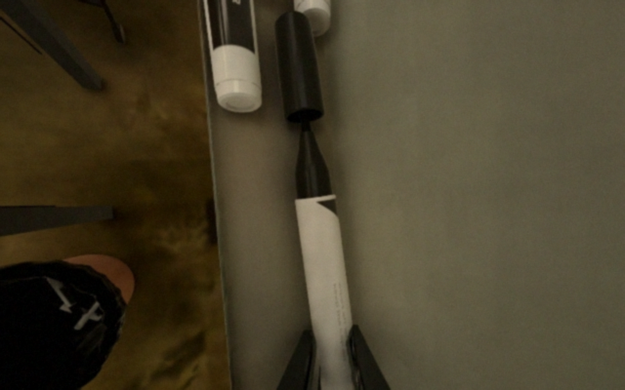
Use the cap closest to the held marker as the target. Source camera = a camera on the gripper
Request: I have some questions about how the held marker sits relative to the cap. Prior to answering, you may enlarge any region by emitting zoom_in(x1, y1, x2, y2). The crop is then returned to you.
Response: zoom_in(240, 80, 360, 200)
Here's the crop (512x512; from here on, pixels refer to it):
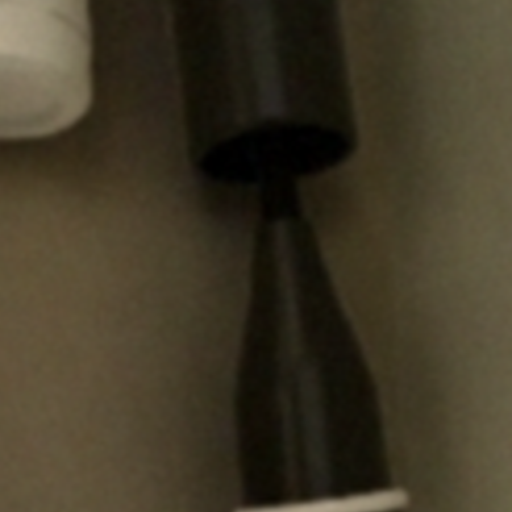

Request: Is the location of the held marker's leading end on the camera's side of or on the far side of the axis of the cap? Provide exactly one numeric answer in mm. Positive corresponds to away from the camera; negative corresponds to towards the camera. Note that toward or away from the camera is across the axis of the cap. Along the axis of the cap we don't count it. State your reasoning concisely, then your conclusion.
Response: Leading end at (272, 154), cap at (274, 156)
Gap along the axis ≈ 0.8 mm
Pushed straight in, it lands at (271, 146)
Its miss has a component of 10.3 px towards the camera
Scale that way ≈ 3.65 px/mm
Offset = 10.3 / 3.65 = 2.8 mm
So: -2.8
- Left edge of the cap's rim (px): (200, 166)
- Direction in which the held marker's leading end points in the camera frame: [-0.13, -0.99, -0.02]
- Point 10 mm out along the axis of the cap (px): (287, 254)
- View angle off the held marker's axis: 69°
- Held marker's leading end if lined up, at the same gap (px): (275, 163)
